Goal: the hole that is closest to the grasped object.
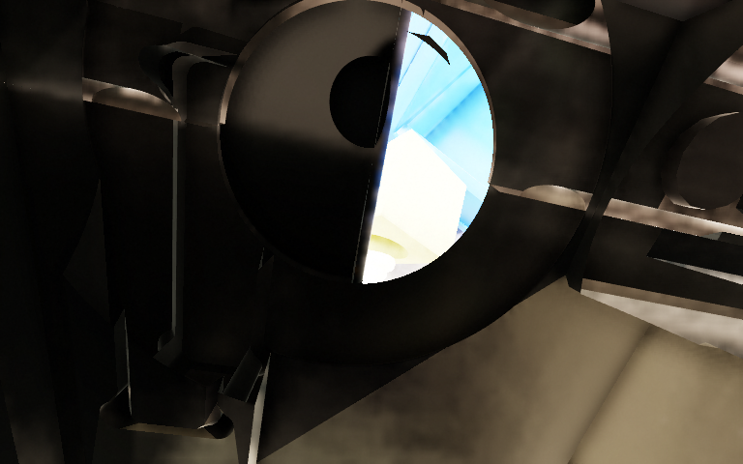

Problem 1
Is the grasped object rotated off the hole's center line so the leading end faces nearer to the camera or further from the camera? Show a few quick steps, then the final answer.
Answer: If it were straight, the grasped object would be seen about 74° from end-on
It's seen about 76° from end-on
Its rear end leans 76 - 74 = 2° further from the camera, so its leading end points nearer to the camera
Answer: nearer
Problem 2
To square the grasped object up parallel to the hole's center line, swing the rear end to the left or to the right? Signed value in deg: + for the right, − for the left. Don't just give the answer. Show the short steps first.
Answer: Leading end at (369, 256)
10 mm back along its center line: (366, 277)
If it were straight, that would be at (363, 276)
The difference has a component of 3.7 px to the right
At about 2.14 px/mm, that's 3.7 / 2.14 = 1.7 mm
Its rear end leans asin(1.7 / 10) = 10° that way, so its leading end points to the left
Answer: -10
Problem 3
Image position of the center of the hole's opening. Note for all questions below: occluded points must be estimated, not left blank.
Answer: (381, 247)
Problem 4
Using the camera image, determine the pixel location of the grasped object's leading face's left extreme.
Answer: (344, 252)
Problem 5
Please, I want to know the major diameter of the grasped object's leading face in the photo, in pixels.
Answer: 51 px
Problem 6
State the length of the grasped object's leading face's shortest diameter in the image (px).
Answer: 12 px
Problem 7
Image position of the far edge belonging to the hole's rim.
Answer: (378, 254)
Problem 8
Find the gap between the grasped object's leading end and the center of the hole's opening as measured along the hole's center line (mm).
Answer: 6.3 mm
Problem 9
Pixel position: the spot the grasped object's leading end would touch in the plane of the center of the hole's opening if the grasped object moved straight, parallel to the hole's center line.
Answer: (374, 244)
